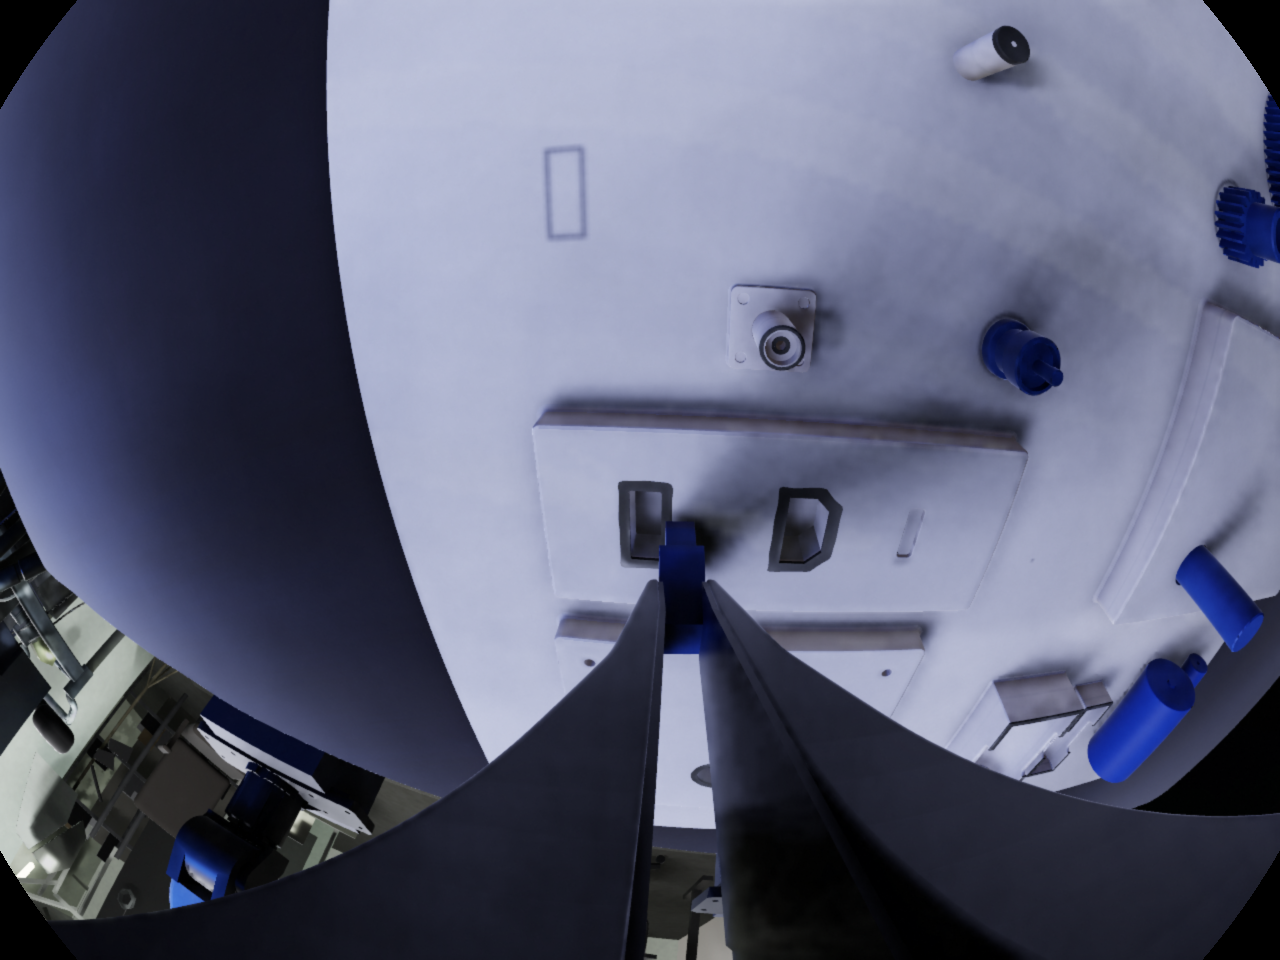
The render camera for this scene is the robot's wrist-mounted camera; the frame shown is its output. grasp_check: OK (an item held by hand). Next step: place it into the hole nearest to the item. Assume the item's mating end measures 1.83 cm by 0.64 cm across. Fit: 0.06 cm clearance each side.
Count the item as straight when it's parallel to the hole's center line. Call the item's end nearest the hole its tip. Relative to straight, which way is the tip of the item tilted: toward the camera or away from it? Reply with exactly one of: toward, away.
toward
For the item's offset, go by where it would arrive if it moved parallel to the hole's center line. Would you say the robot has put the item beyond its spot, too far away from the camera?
Yes
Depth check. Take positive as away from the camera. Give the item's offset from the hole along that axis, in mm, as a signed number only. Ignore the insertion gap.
+4.9
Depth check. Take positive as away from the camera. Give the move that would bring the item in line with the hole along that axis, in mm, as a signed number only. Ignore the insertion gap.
-4.9
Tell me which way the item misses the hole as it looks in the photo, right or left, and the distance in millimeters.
Right, 8.4 millimeters
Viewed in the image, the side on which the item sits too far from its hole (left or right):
Right
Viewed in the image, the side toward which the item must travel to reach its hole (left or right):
Left
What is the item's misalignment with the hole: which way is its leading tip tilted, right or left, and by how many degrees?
Left, 5 degrees
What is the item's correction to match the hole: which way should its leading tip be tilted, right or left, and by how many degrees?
Right, 5 degrees
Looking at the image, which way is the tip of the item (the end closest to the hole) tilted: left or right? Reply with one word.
left
